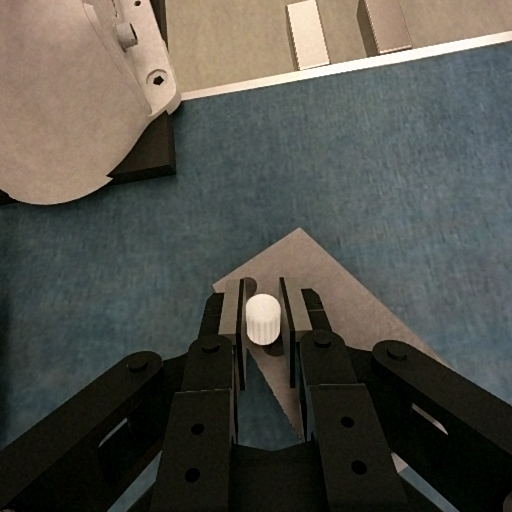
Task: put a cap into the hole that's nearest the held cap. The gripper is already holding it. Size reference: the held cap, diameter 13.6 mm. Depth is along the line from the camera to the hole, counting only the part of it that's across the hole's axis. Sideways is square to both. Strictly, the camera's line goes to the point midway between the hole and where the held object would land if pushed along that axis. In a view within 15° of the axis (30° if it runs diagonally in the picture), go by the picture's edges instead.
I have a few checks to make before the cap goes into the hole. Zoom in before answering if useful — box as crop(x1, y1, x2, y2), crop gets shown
crop(200, 310, 300, 410)
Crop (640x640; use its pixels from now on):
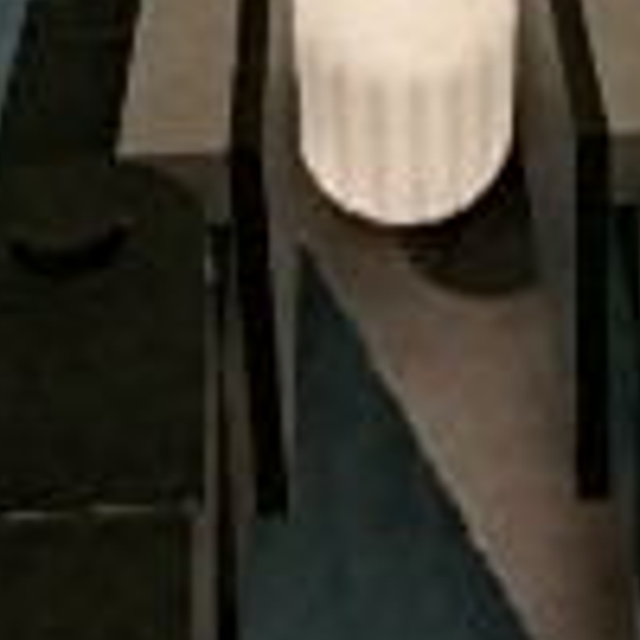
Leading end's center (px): (404, 138)
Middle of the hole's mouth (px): (497, 193)
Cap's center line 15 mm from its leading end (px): (402, 10)
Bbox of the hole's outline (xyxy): [394, 96, 604, 297]
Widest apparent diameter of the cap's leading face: 208 px
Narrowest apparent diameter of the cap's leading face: 182 px
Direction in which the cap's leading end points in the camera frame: [0.03, 0.67, 0.74]
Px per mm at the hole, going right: 15.4
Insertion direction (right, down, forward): [0.36, 0.64, 0.68]
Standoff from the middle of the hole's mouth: 4.3 mm
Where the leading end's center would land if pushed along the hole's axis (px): (426, 170)

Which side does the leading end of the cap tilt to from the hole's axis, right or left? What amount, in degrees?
Left, 16.7 deg

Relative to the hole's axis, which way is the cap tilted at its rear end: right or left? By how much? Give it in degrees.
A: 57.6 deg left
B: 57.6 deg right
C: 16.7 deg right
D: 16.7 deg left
C

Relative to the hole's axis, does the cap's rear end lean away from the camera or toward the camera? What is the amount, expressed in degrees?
Toward, 10.0 deg

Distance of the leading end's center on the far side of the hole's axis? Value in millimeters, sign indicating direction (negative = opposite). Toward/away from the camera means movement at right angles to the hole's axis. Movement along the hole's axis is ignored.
4.7

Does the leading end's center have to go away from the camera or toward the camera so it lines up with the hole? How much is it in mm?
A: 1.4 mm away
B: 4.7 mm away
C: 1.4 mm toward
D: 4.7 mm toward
D
